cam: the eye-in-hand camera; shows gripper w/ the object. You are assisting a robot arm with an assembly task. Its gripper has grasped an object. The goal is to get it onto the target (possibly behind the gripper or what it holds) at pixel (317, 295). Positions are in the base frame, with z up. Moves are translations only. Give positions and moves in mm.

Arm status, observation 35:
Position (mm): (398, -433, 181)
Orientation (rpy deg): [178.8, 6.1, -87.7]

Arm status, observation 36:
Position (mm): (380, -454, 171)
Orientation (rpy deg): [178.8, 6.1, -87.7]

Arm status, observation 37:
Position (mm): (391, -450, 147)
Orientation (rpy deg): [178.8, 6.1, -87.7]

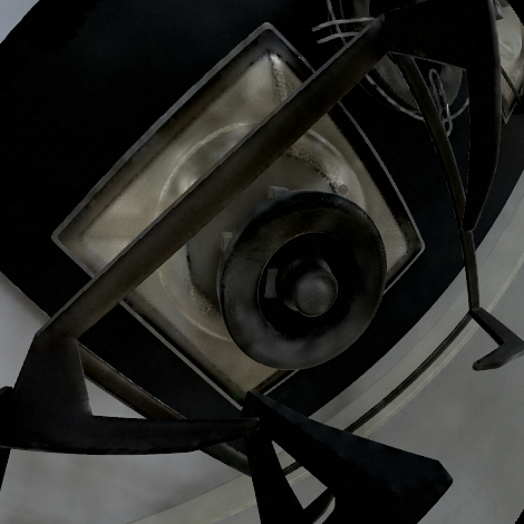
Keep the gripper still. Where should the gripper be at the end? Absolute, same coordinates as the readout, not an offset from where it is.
(391, -450, 147)
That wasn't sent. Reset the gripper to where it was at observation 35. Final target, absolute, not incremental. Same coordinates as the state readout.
(398, -433, 181)
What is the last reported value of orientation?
[178.8, 6.1, -87.7]
